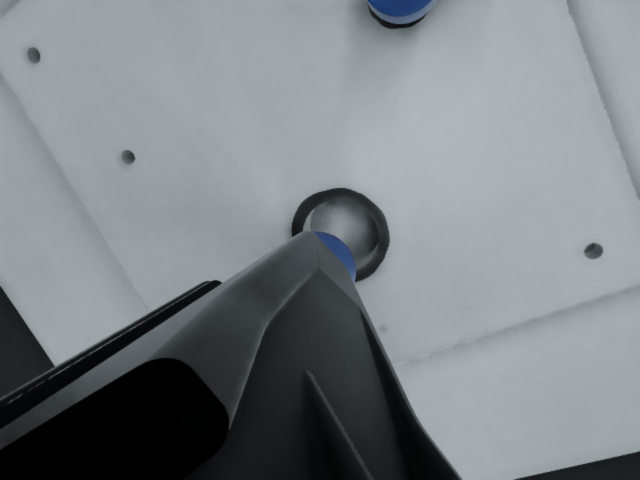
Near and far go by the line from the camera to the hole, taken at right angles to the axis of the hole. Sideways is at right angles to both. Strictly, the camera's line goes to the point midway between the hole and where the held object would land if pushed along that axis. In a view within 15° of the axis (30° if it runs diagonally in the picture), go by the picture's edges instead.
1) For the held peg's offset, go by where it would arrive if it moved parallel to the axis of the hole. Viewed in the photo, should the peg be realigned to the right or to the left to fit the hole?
Right
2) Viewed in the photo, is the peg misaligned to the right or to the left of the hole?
Left
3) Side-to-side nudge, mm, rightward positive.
1 mm
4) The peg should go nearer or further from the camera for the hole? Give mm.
Nearer, 6 mm.
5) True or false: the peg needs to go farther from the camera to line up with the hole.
False
